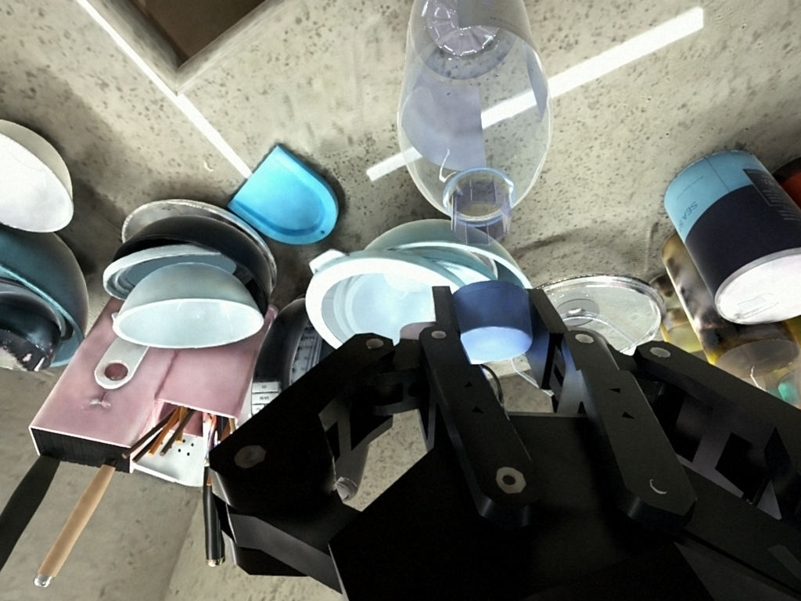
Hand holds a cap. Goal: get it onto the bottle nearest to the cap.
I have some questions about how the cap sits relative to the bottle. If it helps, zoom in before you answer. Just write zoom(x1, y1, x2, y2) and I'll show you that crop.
zoom(360, 130, 610, 380)
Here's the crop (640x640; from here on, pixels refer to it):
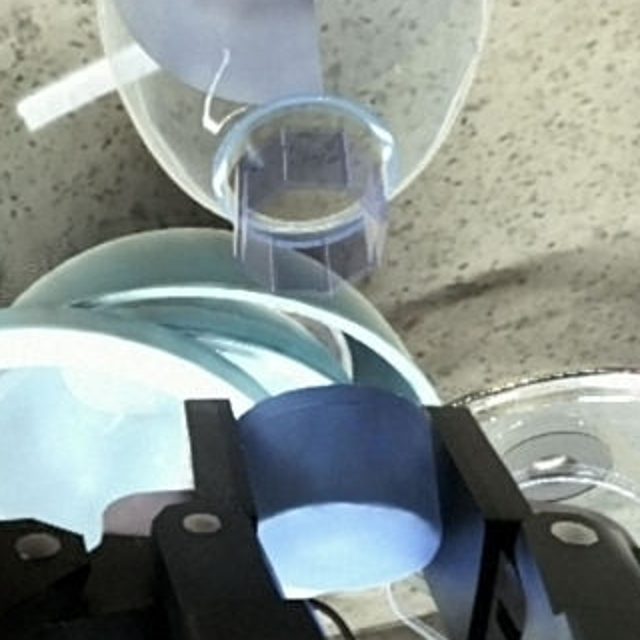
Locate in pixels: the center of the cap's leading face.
[326, 439]
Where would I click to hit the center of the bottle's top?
[309, 242]
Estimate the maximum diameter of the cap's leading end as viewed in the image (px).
205 px
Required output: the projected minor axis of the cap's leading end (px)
105 px
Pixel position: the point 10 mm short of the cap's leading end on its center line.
[330, 498]
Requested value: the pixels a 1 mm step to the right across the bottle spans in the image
6.5
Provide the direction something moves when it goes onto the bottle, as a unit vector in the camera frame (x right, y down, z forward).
[0.07, -0.76, 0.64]
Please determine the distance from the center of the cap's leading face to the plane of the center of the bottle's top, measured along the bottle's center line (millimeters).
29 mm
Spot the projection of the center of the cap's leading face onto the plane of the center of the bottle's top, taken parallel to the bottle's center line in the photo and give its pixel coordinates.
[315, 304]
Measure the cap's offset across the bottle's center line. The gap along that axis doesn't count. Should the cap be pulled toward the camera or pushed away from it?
pulled
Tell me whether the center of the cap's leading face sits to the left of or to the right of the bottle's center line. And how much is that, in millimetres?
0 mm
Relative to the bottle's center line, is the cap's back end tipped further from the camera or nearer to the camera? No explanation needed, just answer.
Further
